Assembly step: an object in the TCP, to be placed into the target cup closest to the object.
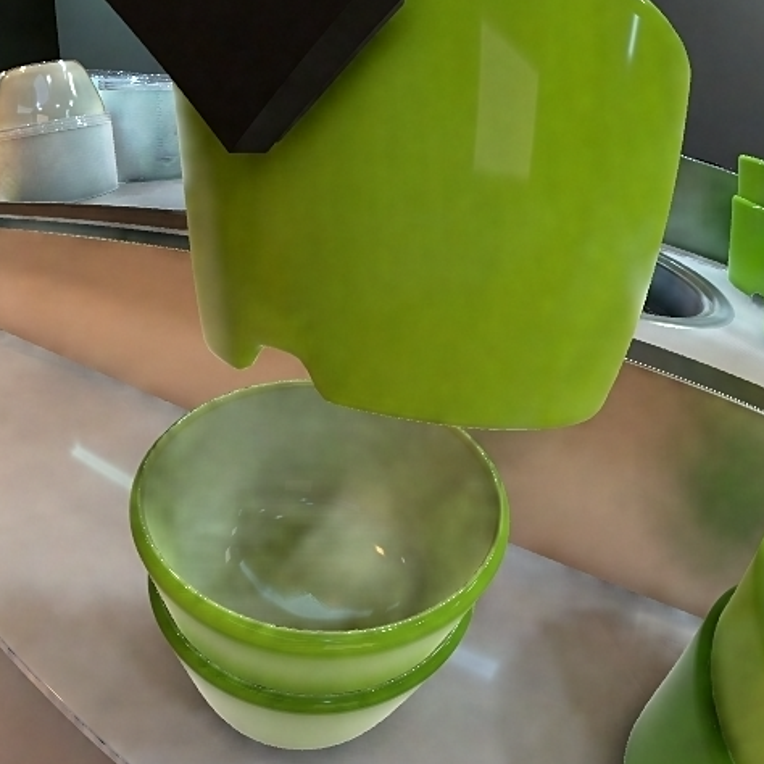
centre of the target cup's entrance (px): (323, 474)
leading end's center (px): (405, 352)
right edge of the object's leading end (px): (586, 382)
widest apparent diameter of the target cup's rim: 359 px
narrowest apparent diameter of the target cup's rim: 247 px
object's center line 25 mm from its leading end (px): (419, 241)
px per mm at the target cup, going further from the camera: 2.3
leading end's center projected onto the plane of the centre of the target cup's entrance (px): (382, 495)
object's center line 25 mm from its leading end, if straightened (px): (416, 244)
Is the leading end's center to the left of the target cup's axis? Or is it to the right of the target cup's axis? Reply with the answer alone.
right
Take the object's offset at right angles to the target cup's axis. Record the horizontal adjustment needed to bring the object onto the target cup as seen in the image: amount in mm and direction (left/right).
17.5 mm left
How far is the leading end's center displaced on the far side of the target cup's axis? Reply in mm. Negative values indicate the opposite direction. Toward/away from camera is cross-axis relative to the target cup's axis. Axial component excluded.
-5.9
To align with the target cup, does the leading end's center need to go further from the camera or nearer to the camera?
further
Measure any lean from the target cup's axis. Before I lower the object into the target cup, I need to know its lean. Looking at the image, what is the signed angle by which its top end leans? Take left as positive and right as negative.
-2°
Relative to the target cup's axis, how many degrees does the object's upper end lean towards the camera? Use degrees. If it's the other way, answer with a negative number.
-14
